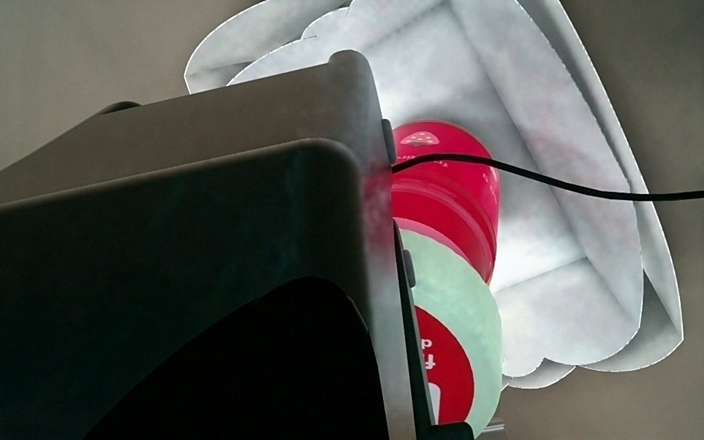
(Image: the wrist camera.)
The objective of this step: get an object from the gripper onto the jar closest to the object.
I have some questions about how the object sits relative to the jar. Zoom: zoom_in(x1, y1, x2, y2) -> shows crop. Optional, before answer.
zoom_in(210, 100, 550, 440)
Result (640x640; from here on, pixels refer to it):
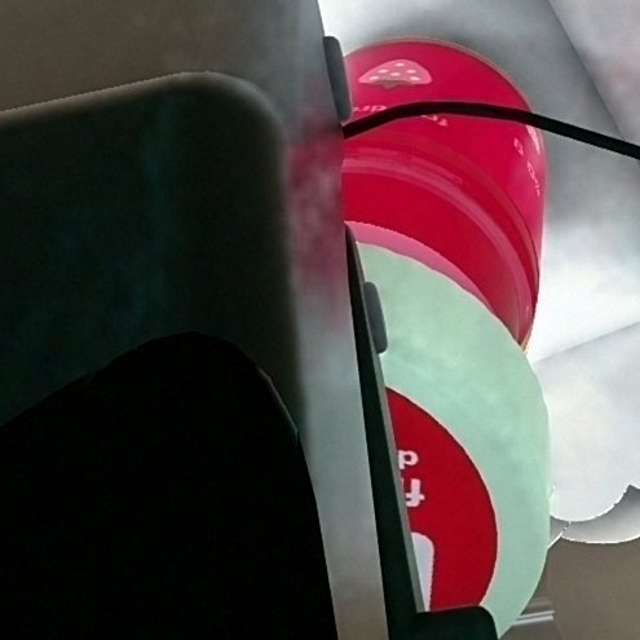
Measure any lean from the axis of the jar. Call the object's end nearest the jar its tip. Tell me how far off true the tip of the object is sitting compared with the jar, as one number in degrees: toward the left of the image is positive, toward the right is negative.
2°
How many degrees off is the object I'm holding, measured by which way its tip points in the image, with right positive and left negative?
-2°
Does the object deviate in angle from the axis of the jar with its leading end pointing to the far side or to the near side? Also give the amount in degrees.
0°
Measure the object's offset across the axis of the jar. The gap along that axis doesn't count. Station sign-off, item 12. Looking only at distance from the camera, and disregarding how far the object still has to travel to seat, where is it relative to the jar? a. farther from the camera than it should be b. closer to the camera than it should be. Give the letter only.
b
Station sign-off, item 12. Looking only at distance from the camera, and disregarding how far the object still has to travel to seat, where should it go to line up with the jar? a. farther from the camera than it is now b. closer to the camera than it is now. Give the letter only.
a
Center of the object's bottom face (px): (325, 429)
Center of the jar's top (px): (342, 371)
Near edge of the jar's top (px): (392, 228)
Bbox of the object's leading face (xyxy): [118, 233, 550, 595]
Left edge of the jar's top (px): (185, 314)
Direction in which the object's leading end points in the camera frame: [0.22, -0.43, 0.87]
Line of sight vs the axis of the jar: 34°
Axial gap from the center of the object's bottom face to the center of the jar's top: 17 mm
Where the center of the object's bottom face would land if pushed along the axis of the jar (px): (350, 357)
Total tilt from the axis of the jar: 2°
